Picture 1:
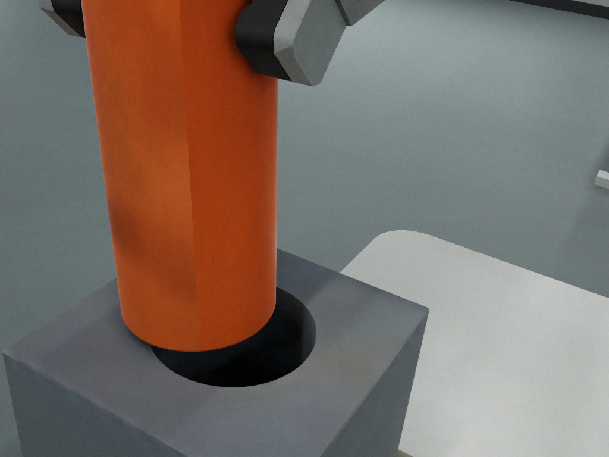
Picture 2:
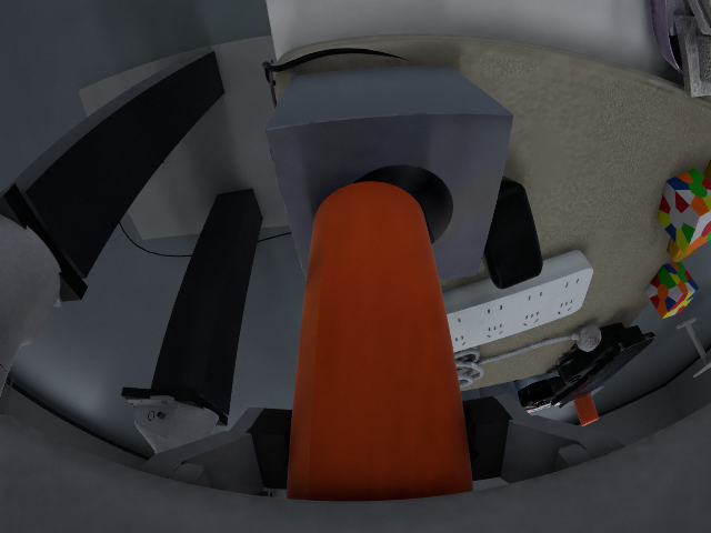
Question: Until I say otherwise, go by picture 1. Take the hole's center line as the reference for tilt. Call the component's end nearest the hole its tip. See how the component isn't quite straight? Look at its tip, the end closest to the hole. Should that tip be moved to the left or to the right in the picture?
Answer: Left

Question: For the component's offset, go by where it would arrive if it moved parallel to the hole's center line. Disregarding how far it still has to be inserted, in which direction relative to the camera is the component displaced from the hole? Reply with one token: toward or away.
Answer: away

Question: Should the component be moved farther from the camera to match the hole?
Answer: No

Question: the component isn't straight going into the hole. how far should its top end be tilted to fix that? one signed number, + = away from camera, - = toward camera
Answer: -1.6°

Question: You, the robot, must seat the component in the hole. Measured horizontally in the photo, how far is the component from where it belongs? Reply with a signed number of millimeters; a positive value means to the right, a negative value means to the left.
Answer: -10 mm
